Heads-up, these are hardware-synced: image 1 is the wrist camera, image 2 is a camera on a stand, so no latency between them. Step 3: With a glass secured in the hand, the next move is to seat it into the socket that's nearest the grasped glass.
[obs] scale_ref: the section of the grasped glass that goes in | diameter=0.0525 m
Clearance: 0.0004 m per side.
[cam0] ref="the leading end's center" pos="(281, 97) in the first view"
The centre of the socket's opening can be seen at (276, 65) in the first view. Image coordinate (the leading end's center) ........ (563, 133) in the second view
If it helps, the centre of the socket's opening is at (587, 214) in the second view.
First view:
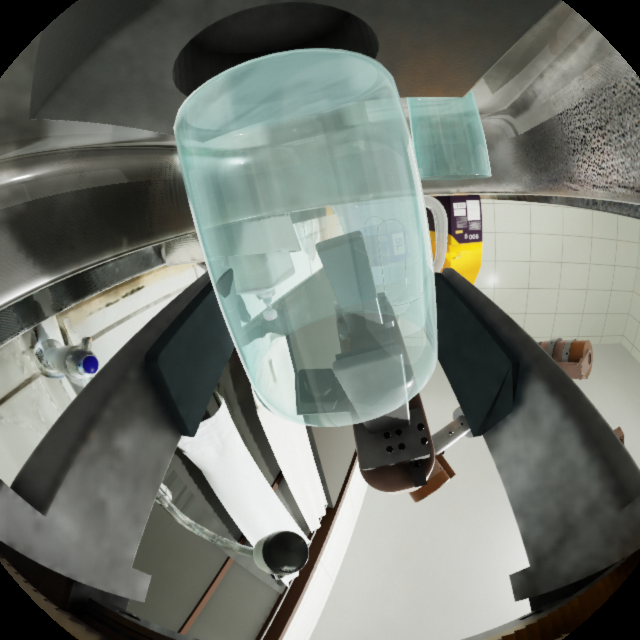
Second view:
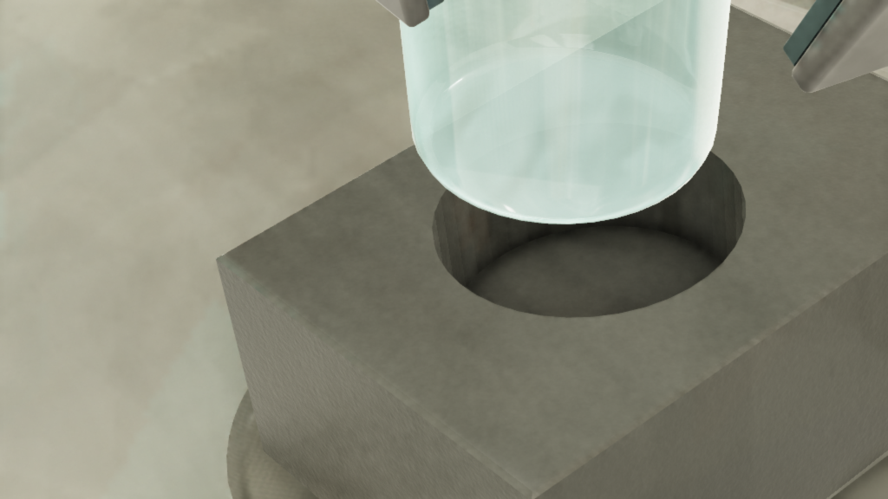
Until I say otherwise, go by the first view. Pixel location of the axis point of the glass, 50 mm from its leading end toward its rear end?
(327, 289)

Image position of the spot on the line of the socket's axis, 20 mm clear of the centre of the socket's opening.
(287, 128)

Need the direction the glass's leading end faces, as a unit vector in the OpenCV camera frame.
[-0.22, -0.87, -0.44]

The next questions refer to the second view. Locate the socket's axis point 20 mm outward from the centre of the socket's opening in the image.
(577, 118)

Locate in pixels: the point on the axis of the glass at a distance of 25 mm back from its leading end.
(563, 10)

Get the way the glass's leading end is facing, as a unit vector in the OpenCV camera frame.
[0.04, 0.76, 0.65]

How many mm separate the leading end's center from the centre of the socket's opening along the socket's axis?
13.4 mm

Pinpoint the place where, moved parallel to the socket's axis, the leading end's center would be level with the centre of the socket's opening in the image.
(570, 196)

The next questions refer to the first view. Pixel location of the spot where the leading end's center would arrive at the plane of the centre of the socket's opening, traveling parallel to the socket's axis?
(274, 54)

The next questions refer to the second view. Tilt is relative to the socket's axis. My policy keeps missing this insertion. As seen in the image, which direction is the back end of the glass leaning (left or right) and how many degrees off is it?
Right, 5 degrees

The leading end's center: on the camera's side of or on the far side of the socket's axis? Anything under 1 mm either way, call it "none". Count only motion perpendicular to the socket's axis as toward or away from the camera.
far side

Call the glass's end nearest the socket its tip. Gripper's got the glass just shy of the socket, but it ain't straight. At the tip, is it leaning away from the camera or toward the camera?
Away

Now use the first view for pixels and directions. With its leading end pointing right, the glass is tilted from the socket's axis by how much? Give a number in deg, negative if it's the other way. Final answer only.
-4

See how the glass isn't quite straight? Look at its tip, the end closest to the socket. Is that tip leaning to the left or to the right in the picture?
Left
